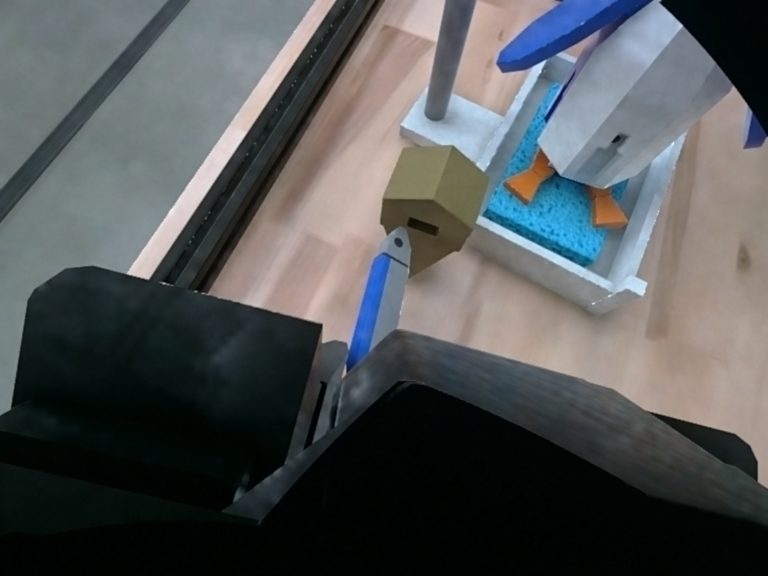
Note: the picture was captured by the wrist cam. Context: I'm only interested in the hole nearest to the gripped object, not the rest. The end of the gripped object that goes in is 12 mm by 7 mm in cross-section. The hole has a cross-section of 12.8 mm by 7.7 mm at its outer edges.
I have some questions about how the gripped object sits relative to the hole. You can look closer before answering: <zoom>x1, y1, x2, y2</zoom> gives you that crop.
<zoom>340, 160, 510, 330</zoom>
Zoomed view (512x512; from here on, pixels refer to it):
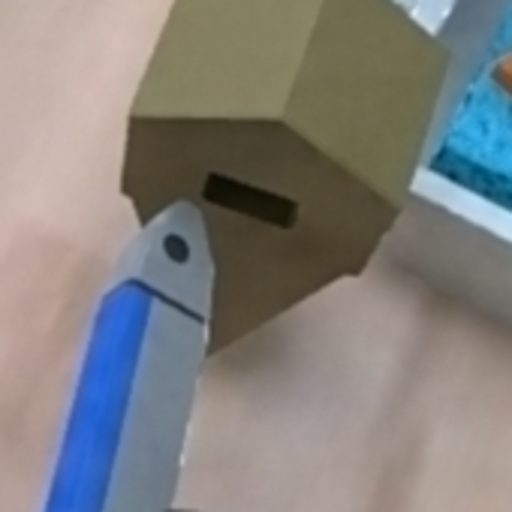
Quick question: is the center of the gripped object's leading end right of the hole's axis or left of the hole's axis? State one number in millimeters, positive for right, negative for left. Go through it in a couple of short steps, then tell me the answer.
Leading end at (177, 213), hole at (250, 201)
Gap along the axis ≈ 5.9 mm
Pushed straight in, it lands at (193, 174)
Its miss has a component of 63.3 px left
Scale that way ≈ 7.85 px/mm
Offset = 63.3 / 7.85 = 8.1 mm
Answer: -8.1
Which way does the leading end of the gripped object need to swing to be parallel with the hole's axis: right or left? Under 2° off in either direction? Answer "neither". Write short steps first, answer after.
Leading end at (177, 213)
30 mm back along its center line: (130, 419)
If it were straight, that would be at (95, 429)
The difference has a component of 30.2 px right
At about 8.73 px/mm, that's 30.2 / 8.73 = 3.5 mm
Its rear end leans asin(3.5 / 30) = 7° that way, so its leading end points left
Answer: right
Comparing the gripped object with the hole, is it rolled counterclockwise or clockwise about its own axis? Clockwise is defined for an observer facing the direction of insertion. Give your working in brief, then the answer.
Across its leading end, its midline runs from (163, 204) to (192, 222)
Matched to the hole, that would run from (160, 209) to (195, 217)
So it's rolled about 27° clockwise
Answer: clockwise
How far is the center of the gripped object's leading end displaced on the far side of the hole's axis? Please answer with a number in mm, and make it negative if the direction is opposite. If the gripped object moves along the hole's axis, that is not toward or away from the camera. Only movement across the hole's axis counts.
-1.4
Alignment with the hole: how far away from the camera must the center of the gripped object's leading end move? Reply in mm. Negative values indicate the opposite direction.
1.4
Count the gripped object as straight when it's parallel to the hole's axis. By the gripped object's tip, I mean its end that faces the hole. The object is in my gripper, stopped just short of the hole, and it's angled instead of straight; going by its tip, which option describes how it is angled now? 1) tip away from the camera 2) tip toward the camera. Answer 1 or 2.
1
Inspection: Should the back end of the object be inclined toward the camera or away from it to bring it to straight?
The back end should be inclined 12° away from the camera.
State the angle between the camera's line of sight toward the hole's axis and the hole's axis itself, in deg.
61°
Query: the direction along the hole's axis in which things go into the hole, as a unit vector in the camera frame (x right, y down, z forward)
[0.33, -0.89, 0.31]
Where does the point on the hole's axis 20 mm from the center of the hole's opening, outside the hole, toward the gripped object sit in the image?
(201, 338)
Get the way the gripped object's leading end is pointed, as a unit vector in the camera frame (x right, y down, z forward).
[0.20, -0.85, 0.50]
